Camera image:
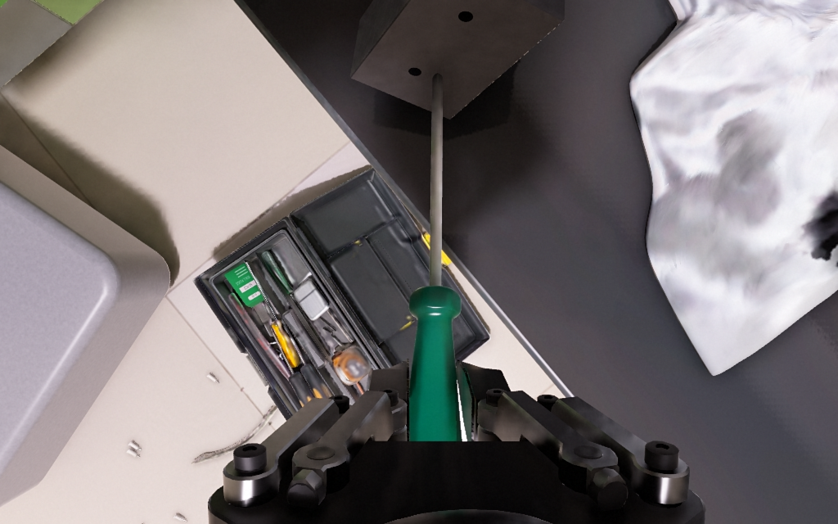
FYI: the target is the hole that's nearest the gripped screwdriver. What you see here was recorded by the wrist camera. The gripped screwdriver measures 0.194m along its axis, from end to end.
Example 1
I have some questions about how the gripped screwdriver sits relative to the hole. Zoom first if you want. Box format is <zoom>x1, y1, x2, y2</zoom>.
<zoom>390, 50, 490, 150</zoom>
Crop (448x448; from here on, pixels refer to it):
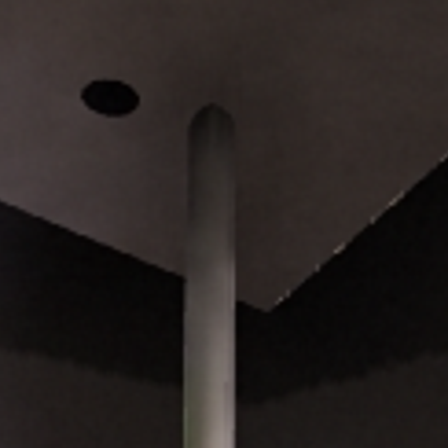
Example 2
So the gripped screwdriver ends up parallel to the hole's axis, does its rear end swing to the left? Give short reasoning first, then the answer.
Leading end at (212, 113)
30 mm back along its center line: (210, 384)
If it were straight, that would be at (182, 380)
The difference has a component of 28.6 px to the right
At about 10.8 px/mm, that's 28.6 / 10.8 = 2.6 mm
Its rear end leans asin(2.6 / 30) = 5° that way, so its leading end points to the left
So: yes
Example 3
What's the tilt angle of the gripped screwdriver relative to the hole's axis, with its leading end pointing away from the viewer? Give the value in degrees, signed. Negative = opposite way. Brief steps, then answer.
Leading end at (212, 113)
30 mm back along its center line: (210, 384)
If it were straight, that would be at (182, 380)
The difference has a component of 2.0 px away from the viewer
At about 5.92 px/mm, that's 2.0 / 5.92 = 0.3 mm
Its rear end leans asin(0.3 / 30) = 1° that way, so its leading end points toward the viewer
So: -1
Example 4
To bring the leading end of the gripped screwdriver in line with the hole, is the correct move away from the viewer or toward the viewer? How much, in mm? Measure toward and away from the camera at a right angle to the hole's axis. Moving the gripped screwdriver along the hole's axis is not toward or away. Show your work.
Leading end at (212, 113), hole at (110, 98)
Gap along the axis ≈ 2.9 mm
Pushed straight in, it lands at (214, 89)
Its miss has a component of 22.1 px toward the viewer
Scale that way ≈ 6.6 px/mm
Offset = 22.1 / 6.6 = 3.3 mm
So: away, 3.3 mm
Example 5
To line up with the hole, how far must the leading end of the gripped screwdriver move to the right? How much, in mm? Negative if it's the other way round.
-10.0
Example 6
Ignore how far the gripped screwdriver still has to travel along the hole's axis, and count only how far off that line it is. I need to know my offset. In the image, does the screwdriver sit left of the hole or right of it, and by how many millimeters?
Right of it, 10.0 mm
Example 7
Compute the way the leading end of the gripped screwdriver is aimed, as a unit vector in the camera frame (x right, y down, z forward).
[0.02, -0.94, 0.34]
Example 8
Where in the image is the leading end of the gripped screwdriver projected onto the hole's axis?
(107, 122)
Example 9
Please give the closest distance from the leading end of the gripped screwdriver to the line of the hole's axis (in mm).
10.5 mm
